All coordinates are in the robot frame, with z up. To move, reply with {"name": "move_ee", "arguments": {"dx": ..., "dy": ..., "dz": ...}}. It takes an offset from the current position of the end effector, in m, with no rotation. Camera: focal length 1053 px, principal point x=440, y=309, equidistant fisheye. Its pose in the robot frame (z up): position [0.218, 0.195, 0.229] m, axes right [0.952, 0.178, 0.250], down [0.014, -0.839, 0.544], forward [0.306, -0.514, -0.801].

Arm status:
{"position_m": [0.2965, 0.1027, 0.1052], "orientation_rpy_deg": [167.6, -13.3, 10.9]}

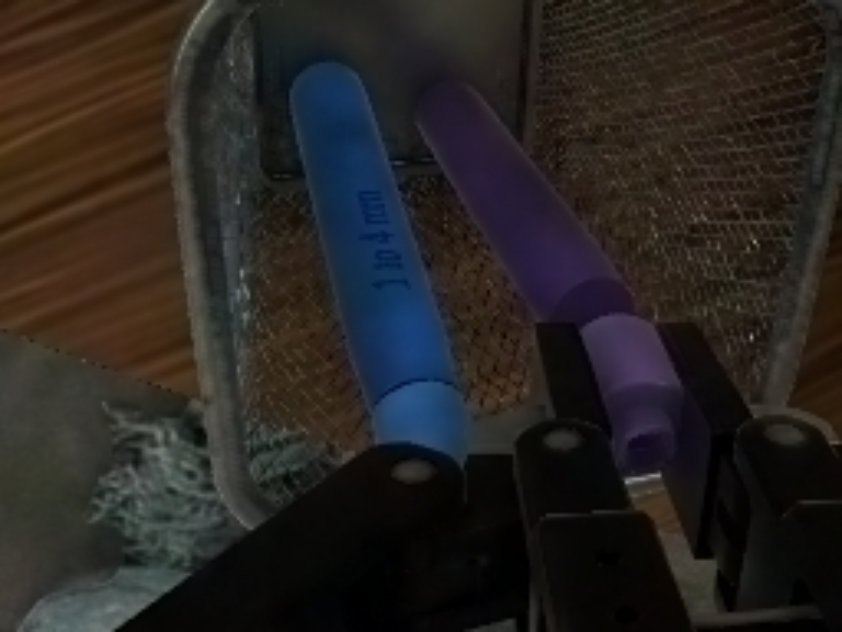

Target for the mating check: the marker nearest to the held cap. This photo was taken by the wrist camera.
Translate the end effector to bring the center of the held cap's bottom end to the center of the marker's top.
{"name": "move_ee", "arguments": {"dx": 0.0006, "dy": -0.0002, "dz": -0.0114}}
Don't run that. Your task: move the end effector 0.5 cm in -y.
{"name": "move_ee", "arguments": {"dx": 0.0000, "dy": -0.0050, "dz": 0.0000}}
